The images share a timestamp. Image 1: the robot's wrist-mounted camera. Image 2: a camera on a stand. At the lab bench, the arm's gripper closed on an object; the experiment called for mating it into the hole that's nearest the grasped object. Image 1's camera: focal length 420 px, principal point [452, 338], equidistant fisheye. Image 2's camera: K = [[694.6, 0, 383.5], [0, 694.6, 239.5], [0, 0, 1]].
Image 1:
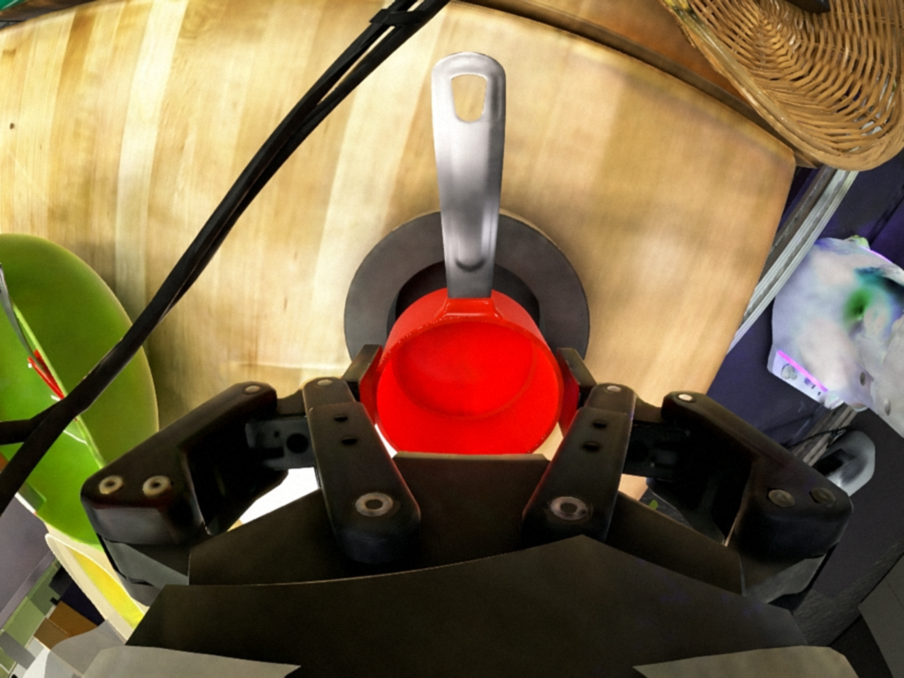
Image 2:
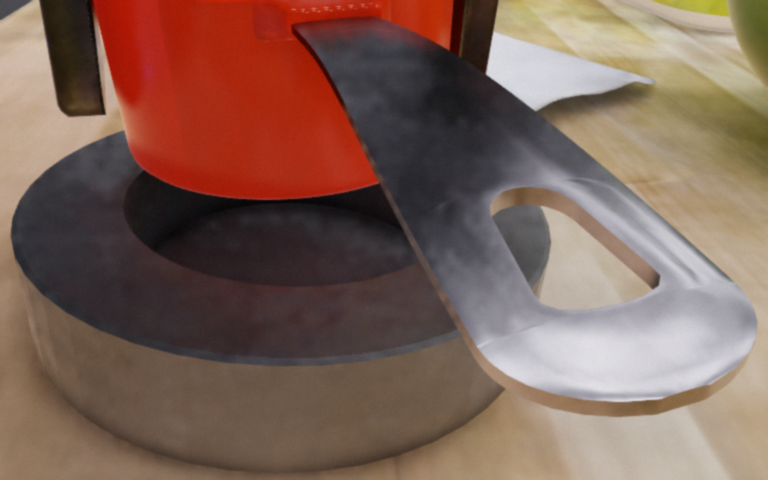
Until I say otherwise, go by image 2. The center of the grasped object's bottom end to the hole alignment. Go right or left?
right

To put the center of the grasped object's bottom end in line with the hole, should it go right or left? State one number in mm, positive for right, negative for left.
1

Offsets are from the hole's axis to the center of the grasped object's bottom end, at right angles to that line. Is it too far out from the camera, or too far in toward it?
Too far out from the camera, 4 mm.

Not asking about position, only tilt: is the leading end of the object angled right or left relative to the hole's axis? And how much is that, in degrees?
right, 5°
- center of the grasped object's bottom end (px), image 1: [464, 358]
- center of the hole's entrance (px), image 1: [465, 336]
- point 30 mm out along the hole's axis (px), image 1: [461, 372]
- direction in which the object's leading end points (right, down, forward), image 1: [-0.01, -0.43, 0.90]
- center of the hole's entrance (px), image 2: [295, 195]
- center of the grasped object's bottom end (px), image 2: [290, 134]
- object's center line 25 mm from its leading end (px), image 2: [279, 2]
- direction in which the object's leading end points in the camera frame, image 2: [0.00, 0.86, 0.50]
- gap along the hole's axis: 11 mm
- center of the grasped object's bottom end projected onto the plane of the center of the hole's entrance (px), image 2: [289, 185]
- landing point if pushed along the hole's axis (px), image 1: [465, 346]
